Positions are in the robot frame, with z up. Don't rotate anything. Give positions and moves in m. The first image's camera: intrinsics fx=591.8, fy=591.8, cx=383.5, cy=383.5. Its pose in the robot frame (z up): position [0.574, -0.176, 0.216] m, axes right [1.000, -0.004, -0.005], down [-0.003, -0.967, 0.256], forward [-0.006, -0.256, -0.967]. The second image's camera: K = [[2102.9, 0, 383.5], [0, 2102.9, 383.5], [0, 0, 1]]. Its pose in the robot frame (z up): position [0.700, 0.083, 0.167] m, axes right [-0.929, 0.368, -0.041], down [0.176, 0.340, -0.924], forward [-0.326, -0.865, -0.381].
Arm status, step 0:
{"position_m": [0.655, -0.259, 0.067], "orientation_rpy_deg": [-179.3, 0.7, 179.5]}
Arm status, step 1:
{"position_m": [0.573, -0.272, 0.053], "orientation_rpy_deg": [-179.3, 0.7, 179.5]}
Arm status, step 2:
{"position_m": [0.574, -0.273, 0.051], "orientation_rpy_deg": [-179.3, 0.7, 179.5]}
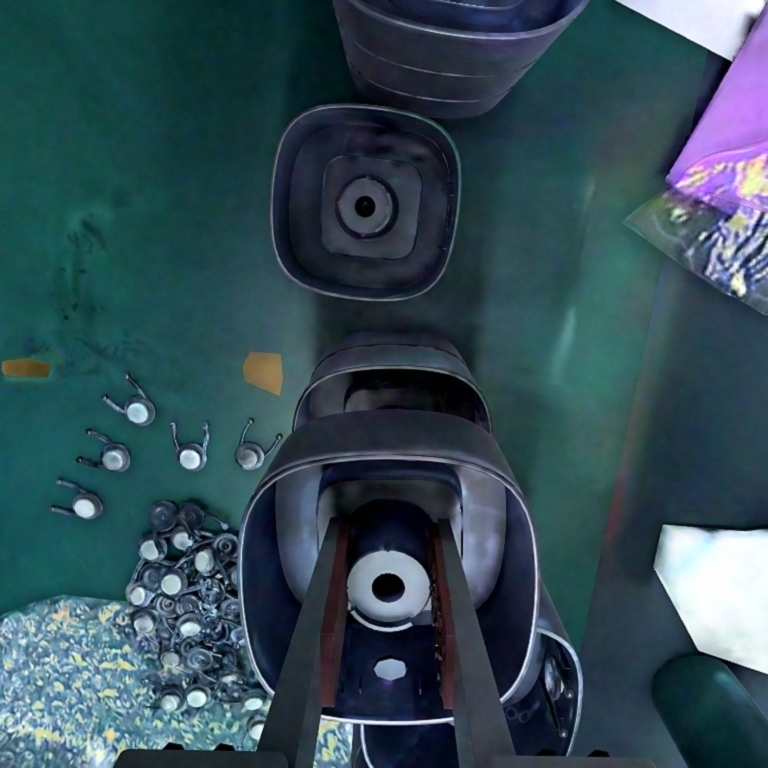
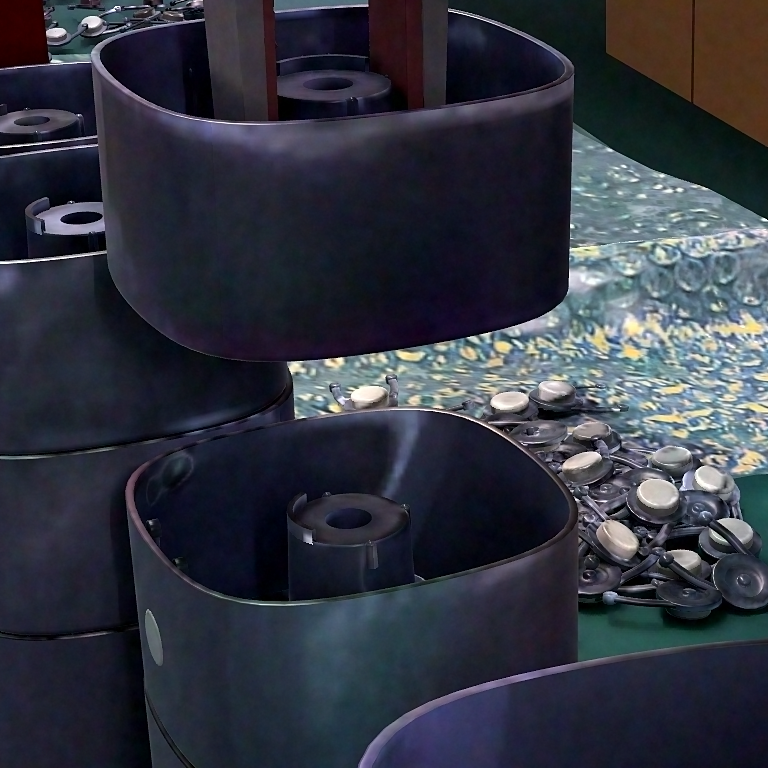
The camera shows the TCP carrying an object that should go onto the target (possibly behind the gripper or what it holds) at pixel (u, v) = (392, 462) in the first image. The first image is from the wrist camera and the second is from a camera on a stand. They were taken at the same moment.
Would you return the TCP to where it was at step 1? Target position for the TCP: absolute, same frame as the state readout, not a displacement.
[0.573, -0.272, 0.053]
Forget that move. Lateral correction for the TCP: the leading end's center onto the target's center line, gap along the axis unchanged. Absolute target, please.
[0.575, -0.269, 0.051]
